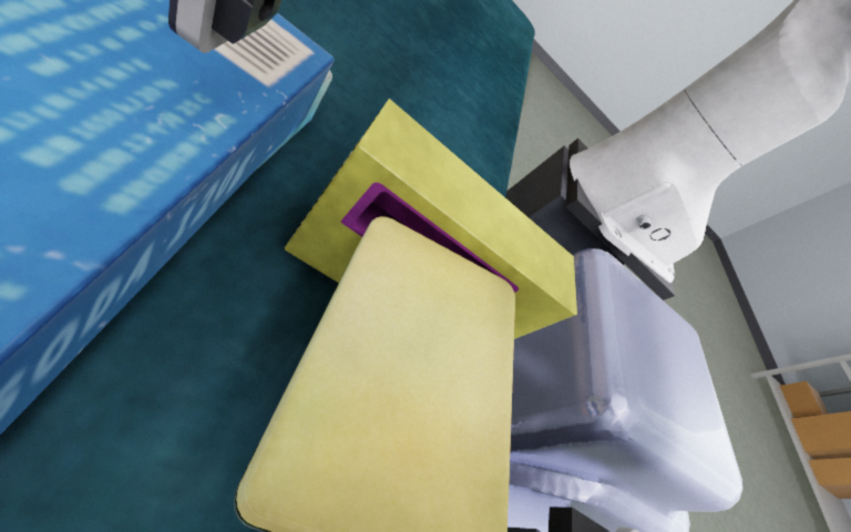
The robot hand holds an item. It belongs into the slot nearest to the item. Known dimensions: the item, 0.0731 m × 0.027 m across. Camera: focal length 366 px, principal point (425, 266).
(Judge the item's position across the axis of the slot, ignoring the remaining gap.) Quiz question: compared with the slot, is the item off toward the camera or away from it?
Away from it
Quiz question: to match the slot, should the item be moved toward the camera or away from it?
Toward it
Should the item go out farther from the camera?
No
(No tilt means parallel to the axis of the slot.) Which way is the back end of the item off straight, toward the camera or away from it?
Toward the camera, by 3°.
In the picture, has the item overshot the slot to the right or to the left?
It has overshot to the right.
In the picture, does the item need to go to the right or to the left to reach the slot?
It needs to go to the left.
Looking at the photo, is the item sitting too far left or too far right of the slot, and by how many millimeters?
Too far right, 3.1 mm
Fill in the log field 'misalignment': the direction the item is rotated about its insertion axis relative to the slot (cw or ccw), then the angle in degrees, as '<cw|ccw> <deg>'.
ccw 10
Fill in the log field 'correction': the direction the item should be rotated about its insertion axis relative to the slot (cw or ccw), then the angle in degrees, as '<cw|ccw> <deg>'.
cw 10
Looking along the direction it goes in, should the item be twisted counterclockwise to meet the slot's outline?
No.
